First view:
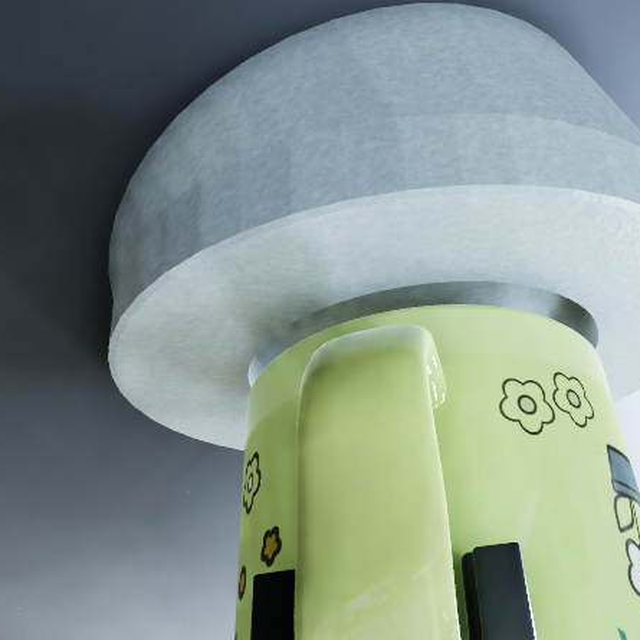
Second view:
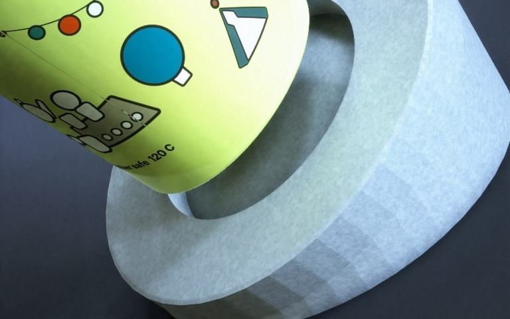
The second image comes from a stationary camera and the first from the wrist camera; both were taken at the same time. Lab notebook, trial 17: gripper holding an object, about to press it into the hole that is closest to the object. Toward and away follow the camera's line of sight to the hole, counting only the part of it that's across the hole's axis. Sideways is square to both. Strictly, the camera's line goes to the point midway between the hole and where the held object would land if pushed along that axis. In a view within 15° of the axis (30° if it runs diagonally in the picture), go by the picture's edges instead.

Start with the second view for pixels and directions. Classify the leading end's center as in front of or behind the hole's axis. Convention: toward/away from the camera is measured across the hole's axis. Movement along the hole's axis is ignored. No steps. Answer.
Behind
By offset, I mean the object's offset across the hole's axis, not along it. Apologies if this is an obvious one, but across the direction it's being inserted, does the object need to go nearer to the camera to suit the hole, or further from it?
nearer
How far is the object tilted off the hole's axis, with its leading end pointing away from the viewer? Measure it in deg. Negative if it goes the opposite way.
-5
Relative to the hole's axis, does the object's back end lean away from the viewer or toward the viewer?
Away
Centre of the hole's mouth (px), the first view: [425, 370]
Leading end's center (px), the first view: [426, 398]
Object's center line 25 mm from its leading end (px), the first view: [438, 501]
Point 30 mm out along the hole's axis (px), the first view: [441, 488]
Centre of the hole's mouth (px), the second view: [254, 104]
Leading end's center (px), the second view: [224, 87]
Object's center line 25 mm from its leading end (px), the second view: [168, 47]
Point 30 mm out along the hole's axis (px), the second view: [191, 57]
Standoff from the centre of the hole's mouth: 9.9 mm
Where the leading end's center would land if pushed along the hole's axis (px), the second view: [244, 102]
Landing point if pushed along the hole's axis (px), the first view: [421, 361]
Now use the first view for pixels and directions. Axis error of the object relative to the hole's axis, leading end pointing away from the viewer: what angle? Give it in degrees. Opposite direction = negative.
+5
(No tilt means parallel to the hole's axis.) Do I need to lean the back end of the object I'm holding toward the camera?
No.
